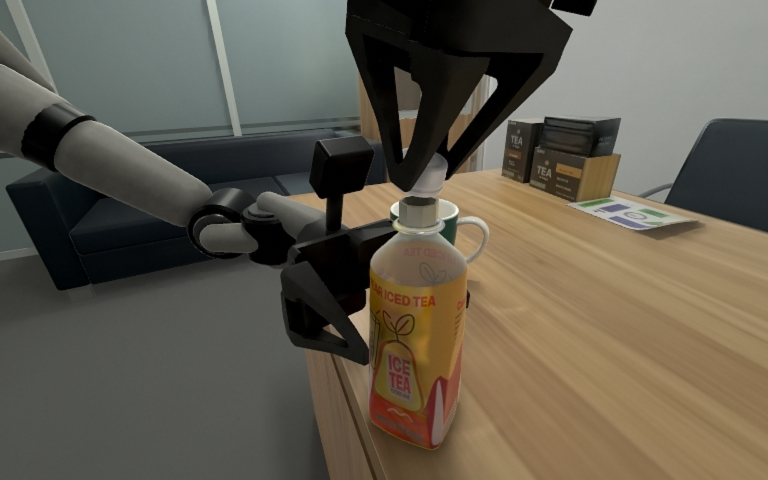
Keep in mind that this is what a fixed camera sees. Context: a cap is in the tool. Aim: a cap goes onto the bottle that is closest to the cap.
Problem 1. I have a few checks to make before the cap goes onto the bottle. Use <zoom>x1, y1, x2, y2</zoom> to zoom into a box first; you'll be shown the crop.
<zoom>380, 140, 480, 240</zoom>
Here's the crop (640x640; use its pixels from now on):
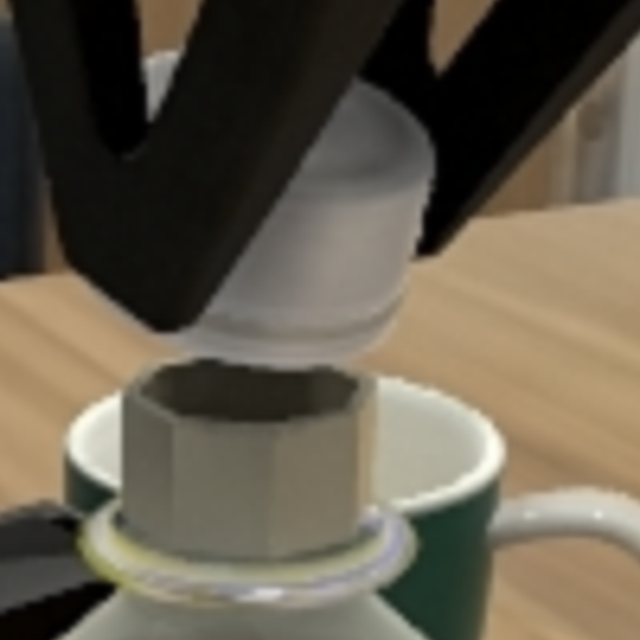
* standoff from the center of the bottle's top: 11 mm
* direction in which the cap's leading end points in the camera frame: [-0.16, 0.76, 0.63]
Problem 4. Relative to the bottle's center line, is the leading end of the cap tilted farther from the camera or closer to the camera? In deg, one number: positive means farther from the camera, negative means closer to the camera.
13.9
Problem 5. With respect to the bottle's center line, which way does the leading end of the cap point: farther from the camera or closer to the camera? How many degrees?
farther, 13.9 deg
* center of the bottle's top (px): (249, 387)
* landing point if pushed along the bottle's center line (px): (234, 390)
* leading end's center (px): (236, 276)
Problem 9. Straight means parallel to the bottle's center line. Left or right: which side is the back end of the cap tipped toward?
Right
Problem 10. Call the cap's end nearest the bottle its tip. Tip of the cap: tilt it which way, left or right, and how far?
12.1° to the right
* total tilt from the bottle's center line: 18.4 deg
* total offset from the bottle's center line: 2 mm
